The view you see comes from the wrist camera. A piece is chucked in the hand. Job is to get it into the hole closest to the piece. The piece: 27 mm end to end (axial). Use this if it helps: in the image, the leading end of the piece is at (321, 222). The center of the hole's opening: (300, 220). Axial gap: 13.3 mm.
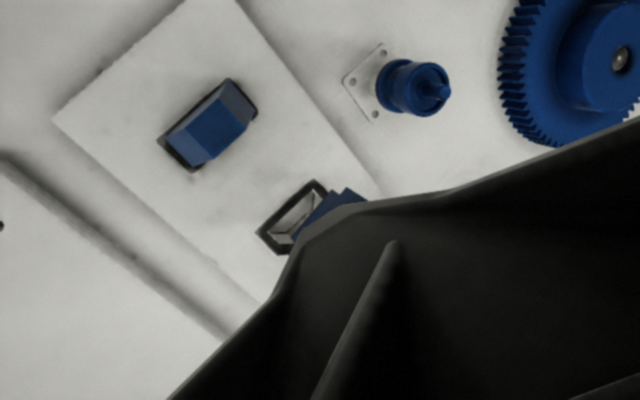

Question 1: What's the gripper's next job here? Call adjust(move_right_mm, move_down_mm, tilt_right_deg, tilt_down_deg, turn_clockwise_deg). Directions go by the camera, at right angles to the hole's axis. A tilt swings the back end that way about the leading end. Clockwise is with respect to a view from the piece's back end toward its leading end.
adjust(-1.5, 4.2, 5, 4, 0)
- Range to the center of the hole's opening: 13.1 cm
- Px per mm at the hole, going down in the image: 3.2
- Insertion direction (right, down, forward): [-0.36, -0.30, 0.88]
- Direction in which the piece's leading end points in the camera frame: [-0.27, -0.23, 0.93]
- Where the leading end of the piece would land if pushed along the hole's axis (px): (305, 206)
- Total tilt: 7 deg
